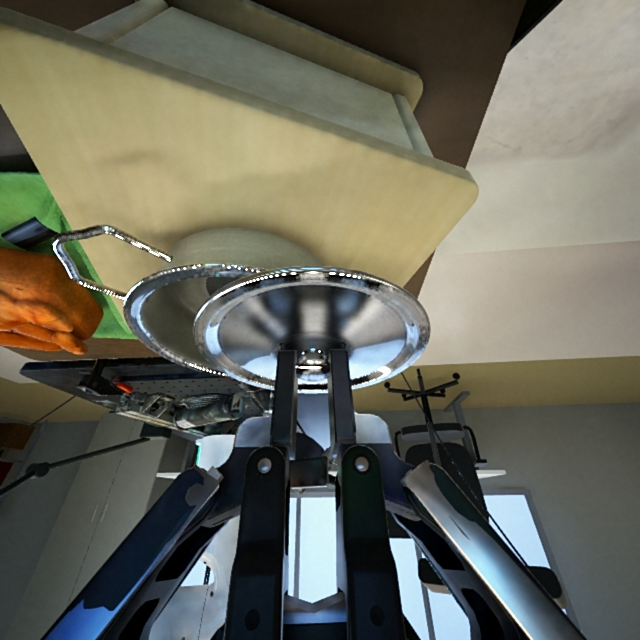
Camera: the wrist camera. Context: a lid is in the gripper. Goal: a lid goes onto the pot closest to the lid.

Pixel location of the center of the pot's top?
(246, 342)

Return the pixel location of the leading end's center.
(313, 347)

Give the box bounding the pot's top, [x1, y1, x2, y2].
[121, 265, 353, 381]

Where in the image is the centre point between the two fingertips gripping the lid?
(312, 362)

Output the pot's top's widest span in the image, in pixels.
234 px

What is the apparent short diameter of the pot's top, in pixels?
111 px

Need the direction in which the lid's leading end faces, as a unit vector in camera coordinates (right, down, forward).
[-0.02, -0.81, 0.59]

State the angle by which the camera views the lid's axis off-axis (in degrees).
60°

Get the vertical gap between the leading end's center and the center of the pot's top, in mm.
4.7 mm

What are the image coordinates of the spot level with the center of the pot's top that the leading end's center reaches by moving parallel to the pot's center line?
(313, 337)

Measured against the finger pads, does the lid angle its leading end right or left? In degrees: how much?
0°

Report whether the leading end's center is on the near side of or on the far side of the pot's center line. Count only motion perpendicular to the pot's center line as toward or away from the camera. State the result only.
near side

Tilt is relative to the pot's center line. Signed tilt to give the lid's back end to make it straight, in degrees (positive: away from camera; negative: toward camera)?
+2°

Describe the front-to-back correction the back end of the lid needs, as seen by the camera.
Leaning away from the camera
